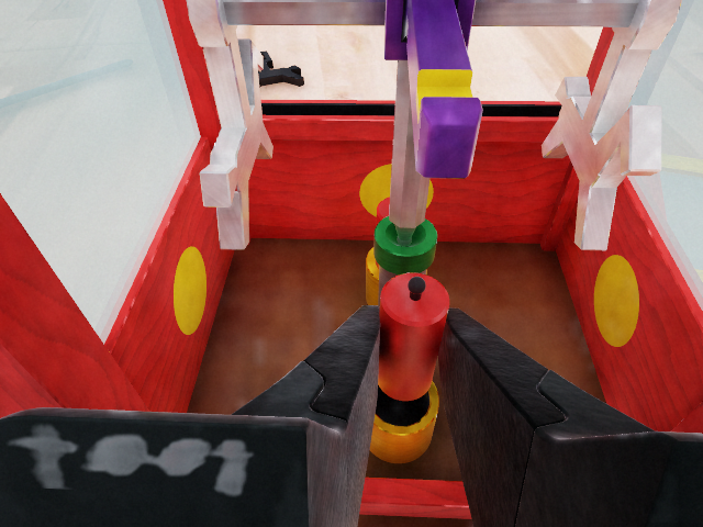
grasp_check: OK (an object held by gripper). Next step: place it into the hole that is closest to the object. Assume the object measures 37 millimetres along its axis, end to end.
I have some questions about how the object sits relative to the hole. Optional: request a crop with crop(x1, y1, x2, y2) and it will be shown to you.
crop(280, 220, 510, 450)
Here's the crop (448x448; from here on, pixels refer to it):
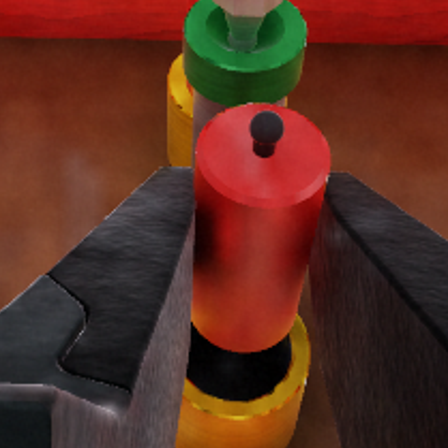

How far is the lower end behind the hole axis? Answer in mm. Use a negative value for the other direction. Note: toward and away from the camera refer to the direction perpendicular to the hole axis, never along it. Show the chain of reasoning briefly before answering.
Lower end at [241, 304], hole at [233, 344]
Gap along the axis ≈ 5.9 mm
Pushed straight in, it lands at [238, 327]
Its miss has a component of 17.8 px away from the viewer
Scale that way ≈ 6.82 px/mm
Offset = 17.8 / 6.82 = 2.6 mm
Answer: +2.6

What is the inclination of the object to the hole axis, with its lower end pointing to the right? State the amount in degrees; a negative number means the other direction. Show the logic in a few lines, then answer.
Lower end at [241, 304]
30 mm back along its center line: [262, 161]
If it were straight, that would be at [257, 158]
The difference has a component of 4.3 px to the right
At about 9.57 px/mm, that's 4.3 / 9.57 = 0.4 mm
Its top leans asin(0.4 / 30) = 1° that way, so its lower end points to the left
Answer: -1
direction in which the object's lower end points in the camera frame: [0.01, 0.68, 0.74]
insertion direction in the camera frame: [0.02, 0.68, 0.73]
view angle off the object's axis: 30°
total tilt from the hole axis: 1°
